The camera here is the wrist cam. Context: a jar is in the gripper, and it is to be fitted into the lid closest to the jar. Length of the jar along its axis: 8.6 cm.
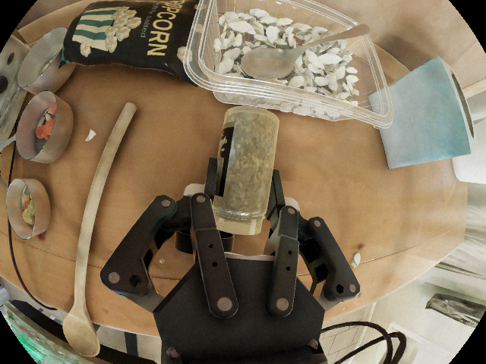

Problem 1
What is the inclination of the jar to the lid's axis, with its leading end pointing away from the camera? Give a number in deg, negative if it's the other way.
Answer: 4

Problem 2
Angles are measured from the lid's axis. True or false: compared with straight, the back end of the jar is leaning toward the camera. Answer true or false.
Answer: true

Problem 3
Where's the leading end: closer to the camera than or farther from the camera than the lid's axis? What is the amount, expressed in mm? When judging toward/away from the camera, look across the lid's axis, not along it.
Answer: Unclear from this view: somewhere between 8 mm closer and 8 mm farther. I'd look again from closer, or from another side.

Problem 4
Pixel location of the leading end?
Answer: [235, 227]

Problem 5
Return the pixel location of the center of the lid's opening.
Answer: [205, 231]

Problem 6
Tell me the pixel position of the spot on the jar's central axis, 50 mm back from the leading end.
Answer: [245, 161]

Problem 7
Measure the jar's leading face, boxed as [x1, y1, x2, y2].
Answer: [210, 221, 260, 234]

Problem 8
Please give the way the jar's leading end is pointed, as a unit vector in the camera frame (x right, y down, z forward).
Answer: [-0.15, 0.99, -0.02]

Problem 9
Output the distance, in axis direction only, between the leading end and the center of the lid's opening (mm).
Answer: 6 mm

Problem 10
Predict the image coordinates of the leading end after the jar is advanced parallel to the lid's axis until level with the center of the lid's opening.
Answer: [234, 235]

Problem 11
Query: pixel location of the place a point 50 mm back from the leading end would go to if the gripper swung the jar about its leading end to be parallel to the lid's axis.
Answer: [243, 161]
